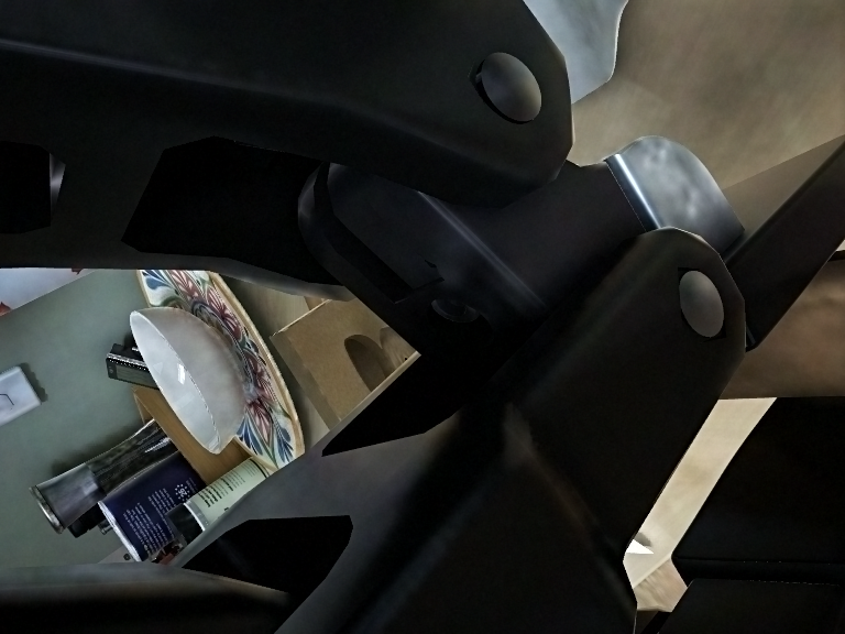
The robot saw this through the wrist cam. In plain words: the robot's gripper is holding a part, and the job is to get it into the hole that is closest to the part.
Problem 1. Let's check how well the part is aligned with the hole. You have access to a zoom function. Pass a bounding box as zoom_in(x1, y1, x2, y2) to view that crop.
zoom_in(300, 280, 460, 440)
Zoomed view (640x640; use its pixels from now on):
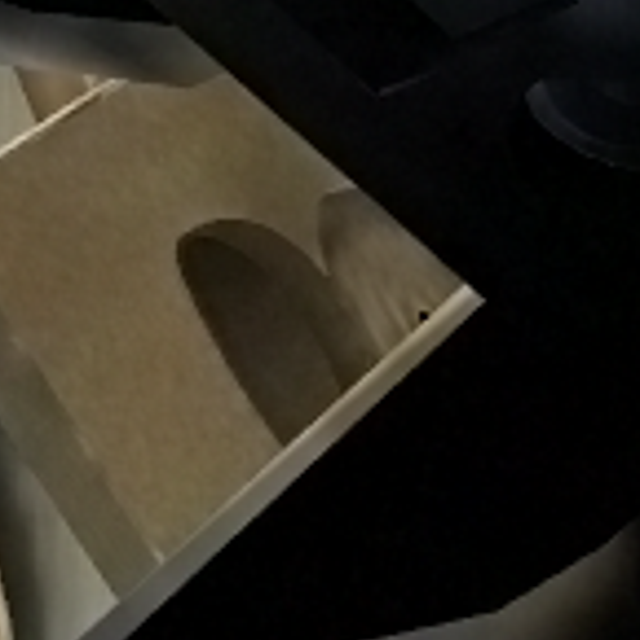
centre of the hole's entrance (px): (298, 351)
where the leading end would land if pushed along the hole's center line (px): (283, 347)
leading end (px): (407, 313)
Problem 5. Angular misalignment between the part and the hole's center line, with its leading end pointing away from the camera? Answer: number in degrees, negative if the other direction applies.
13.1
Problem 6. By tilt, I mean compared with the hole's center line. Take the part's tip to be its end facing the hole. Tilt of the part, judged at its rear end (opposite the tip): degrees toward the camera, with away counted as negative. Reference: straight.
13.1°
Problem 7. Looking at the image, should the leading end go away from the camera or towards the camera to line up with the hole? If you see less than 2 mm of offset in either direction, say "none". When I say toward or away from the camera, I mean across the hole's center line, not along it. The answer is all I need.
none
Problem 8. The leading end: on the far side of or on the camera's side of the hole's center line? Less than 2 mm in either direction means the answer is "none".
none
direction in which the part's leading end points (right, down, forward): [-0.31, 0.08, 0.95]
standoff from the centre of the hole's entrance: 25.6 mm
